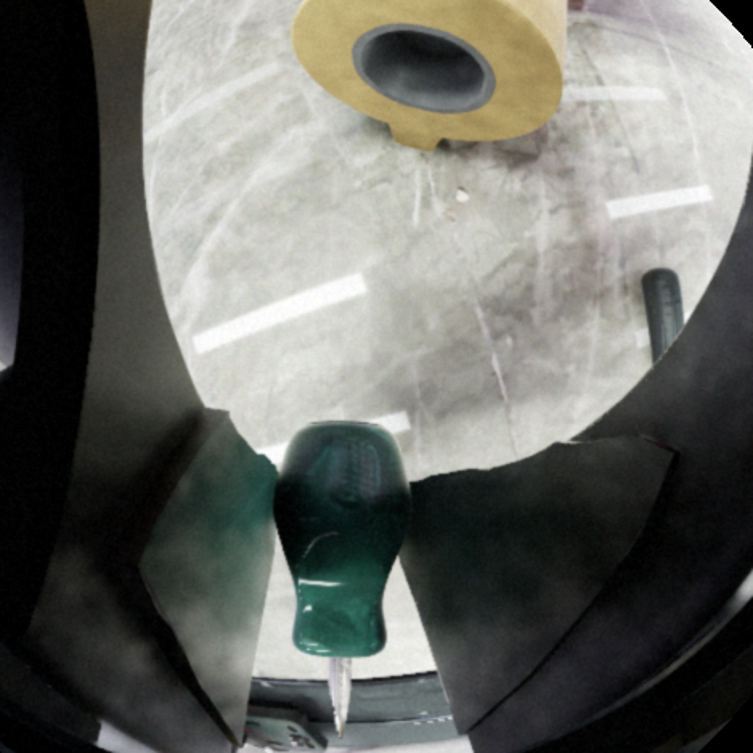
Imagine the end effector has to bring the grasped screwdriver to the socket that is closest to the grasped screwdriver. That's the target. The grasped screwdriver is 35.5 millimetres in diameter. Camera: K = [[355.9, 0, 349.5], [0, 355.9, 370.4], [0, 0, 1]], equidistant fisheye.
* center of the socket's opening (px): [422, 73]
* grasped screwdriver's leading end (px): [344, 423]
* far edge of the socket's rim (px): [415, 104]
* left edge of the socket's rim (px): [359, 59]
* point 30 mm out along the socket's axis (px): [396, 155]
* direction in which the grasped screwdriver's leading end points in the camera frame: [0.02, -0.96, 0.29]
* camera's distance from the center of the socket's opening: 11.4 cm
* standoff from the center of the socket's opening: 101.9 mm
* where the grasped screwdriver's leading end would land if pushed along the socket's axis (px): [445, 80]
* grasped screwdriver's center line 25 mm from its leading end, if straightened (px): [320, 500]
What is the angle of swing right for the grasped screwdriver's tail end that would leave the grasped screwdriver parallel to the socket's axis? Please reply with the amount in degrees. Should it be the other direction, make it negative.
-15
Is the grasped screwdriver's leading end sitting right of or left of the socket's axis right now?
right
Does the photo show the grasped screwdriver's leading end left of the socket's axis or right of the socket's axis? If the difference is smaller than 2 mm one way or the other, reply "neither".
right
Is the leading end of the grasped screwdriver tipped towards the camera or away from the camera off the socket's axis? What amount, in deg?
29 deg away
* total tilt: 32 deg
